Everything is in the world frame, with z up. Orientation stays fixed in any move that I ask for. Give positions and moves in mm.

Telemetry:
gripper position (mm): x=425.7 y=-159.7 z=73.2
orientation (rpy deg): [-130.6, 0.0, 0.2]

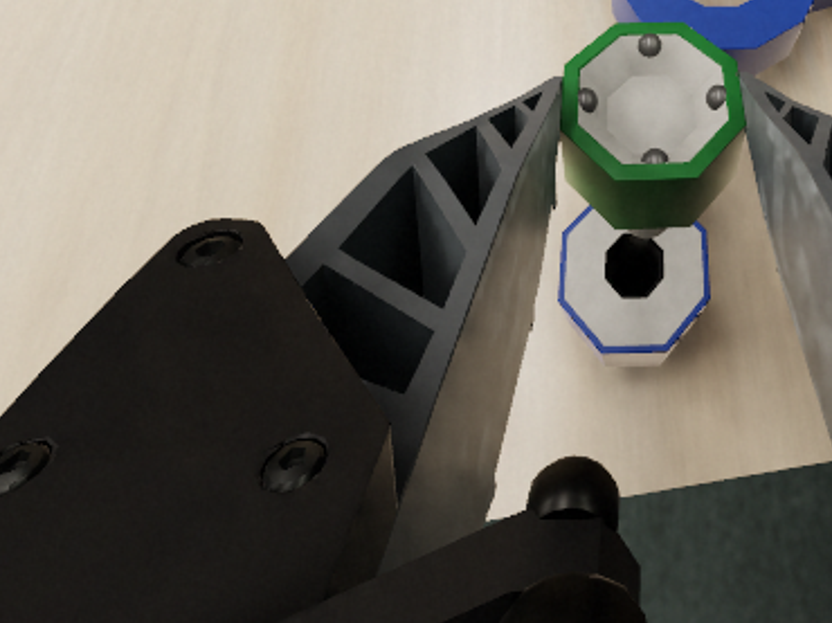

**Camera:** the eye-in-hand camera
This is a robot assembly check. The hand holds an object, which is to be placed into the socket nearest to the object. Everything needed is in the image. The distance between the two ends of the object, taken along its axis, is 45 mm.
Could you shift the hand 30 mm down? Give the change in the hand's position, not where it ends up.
x=0.0 y=0.0 z=-30.0
